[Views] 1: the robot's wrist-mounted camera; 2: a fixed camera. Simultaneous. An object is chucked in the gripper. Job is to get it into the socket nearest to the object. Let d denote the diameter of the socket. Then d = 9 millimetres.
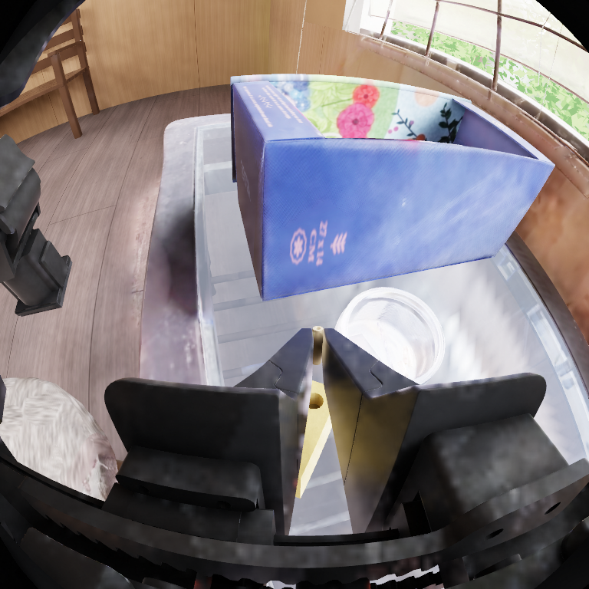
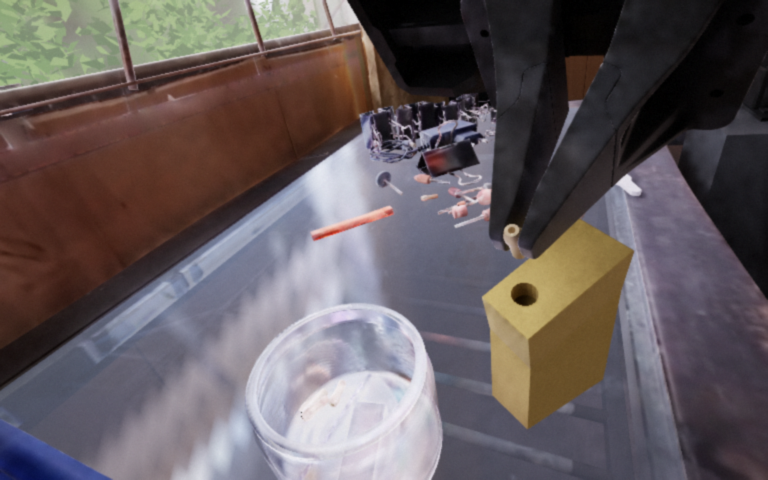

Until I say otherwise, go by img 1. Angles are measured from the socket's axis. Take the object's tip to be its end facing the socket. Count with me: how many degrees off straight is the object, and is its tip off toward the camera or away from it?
12 degrees, toward the camera.
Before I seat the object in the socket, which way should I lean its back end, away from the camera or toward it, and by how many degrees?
Toward the camera, by 12 degrees.
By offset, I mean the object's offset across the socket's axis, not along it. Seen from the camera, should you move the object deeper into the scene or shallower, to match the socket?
Shallower
